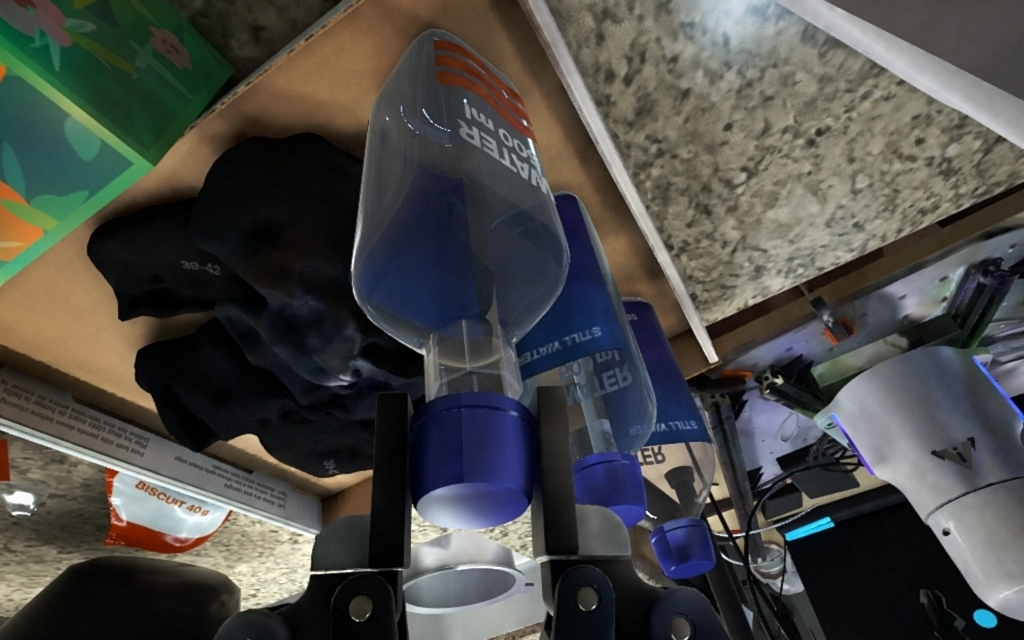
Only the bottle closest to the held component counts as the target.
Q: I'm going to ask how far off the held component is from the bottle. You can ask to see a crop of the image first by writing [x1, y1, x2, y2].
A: [350, 280, 610, 540]
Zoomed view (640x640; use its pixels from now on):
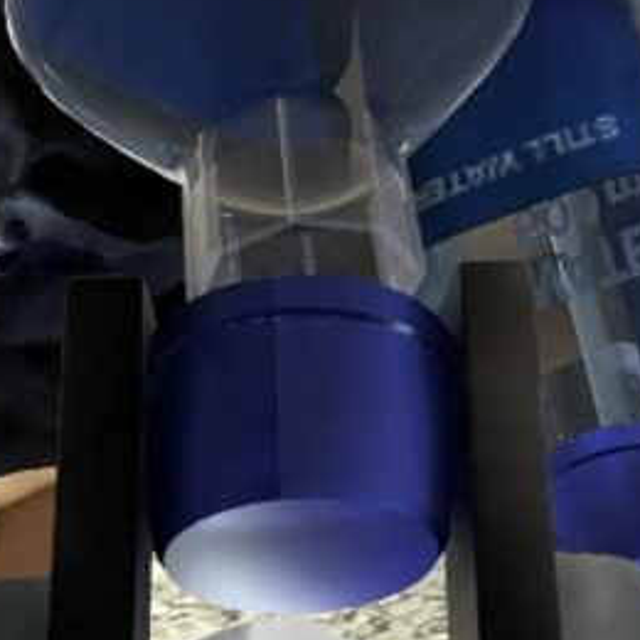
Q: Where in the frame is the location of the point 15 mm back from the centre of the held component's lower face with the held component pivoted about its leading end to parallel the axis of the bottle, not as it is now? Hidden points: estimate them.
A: [315, 490]
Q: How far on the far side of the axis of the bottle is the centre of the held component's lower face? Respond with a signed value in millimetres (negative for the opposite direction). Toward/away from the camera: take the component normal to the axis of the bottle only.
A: -2.5
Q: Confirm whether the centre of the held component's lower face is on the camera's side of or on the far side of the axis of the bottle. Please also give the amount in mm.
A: 2.5 mm to the camera's side
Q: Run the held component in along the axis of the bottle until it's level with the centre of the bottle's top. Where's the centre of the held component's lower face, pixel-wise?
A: [291, 278]
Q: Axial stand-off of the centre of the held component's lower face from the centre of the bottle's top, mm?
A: 9.6 mm
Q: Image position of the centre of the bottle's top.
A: [307, 290]
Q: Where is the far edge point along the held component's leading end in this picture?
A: [309, 430]
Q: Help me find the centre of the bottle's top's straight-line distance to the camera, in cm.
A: 14.4 cm
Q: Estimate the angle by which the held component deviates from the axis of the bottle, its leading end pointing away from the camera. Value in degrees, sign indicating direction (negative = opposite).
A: -1
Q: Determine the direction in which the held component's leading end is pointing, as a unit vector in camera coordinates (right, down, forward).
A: [-0.06, -0.74, 0.67]
